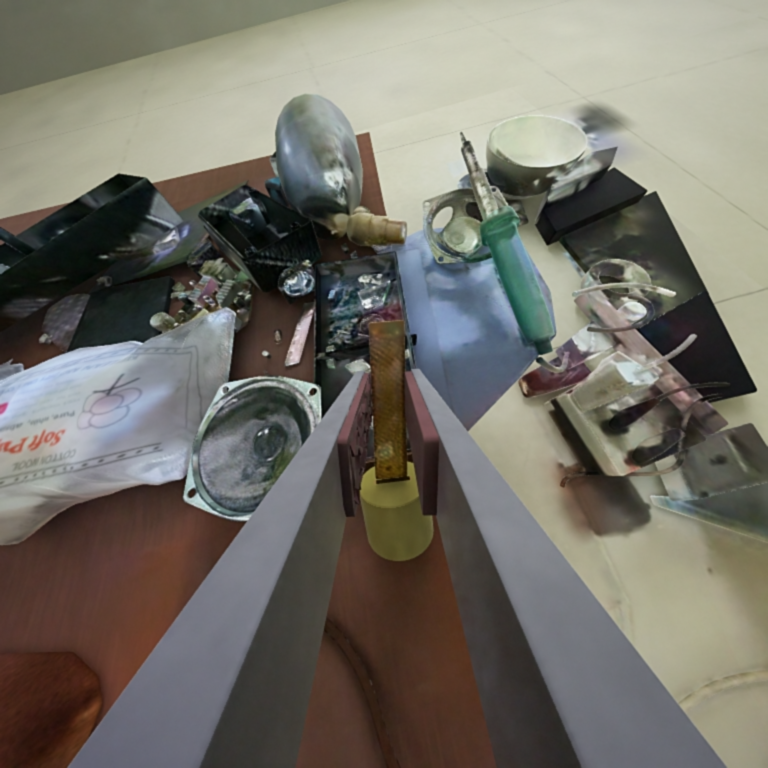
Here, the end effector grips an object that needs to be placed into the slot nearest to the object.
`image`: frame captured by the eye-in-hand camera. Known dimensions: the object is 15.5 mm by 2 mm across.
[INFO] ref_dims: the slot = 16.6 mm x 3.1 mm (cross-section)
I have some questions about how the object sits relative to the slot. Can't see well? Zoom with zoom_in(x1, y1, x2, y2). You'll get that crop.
zoom_in(300, 350, 450, 500)
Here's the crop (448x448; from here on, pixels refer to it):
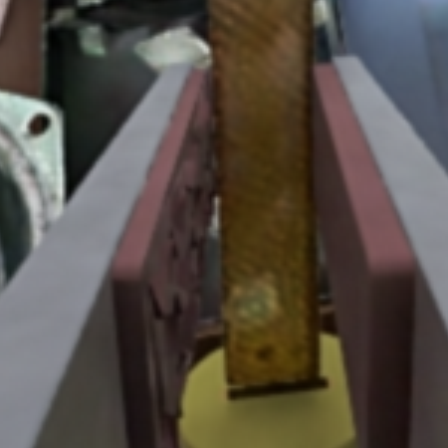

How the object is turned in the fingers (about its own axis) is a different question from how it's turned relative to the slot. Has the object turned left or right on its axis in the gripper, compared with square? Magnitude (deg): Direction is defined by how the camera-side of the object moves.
0°

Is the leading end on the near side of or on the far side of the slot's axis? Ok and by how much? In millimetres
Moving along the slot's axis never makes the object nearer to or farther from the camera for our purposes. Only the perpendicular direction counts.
0 mm

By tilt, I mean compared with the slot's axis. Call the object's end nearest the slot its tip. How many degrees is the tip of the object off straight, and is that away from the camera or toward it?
4°, away from the camera

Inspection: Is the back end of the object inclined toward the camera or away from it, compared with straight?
The back end is inclined 4° toward the camera.

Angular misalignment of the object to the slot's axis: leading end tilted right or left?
Left

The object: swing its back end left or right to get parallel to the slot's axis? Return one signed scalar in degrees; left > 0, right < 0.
5

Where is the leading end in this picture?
(272, 381)

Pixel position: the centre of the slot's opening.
(277, 388)

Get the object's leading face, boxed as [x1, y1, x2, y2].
[225, 376, 319, 387]

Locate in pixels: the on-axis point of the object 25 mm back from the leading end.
(267, 244)

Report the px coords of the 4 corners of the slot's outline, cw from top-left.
(227, 388), (327, 376), (329, 388), (226, 400)

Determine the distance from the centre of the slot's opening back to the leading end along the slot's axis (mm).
1 mm

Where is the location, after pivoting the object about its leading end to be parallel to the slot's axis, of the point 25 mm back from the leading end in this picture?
(251, 240)

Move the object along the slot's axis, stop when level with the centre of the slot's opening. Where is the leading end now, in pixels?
(273, 388)
